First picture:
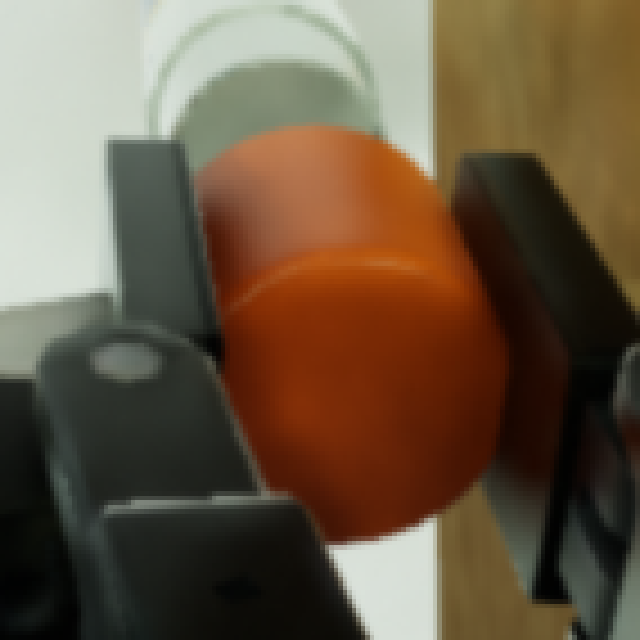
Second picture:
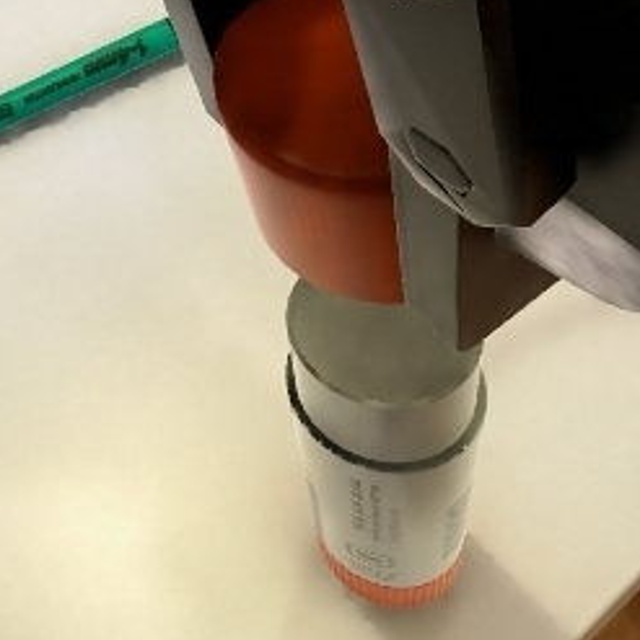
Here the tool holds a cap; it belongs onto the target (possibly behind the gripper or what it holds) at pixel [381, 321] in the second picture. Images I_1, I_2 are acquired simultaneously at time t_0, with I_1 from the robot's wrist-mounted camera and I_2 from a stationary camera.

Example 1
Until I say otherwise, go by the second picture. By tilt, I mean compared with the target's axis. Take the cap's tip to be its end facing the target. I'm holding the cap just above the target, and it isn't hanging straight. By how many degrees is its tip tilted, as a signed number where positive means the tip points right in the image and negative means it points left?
3°
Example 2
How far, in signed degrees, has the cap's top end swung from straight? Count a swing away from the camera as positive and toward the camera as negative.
-6°
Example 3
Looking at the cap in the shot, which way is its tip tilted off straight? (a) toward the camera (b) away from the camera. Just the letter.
b
